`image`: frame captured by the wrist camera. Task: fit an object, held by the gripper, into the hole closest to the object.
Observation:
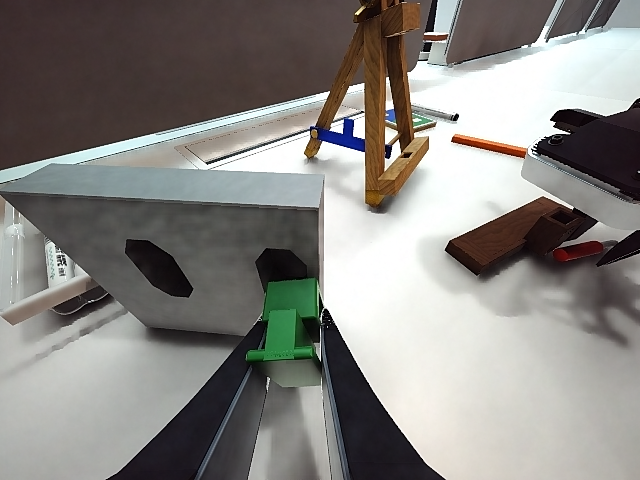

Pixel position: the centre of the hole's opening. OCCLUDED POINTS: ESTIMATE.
(283, 281)
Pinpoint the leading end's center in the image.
(298, 294)
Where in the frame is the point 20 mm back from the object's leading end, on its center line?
(296, 337)
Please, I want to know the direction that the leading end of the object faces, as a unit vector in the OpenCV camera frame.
[-0.02, -0.75, 0.66]
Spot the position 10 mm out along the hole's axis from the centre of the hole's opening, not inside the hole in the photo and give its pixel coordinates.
(279, 299)
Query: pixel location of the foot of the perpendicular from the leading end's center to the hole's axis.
(281, 292)
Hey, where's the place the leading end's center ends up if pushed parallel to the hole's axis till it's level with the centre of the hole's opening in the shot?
(300, 283)
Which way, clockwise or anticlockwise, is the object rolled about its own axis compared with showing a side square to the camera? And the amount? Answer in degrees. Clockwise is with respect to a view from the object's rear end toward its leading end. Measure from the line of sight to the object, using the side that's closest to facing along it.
13° anticlockwise
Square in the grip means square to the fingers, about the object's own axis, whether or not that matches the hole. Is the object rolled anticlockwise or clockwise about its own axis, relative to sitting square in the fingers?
Anticlockwise
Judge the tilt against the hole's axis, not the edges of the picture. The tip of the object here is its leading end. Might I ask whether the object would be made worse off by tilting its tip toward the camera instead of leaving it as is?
Yes
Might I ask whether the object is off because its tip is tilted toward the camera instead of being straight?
Yes
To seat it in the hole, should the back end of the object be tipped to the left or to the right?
left
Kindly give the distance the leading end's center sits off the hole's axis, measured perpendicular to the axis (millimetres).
8.1
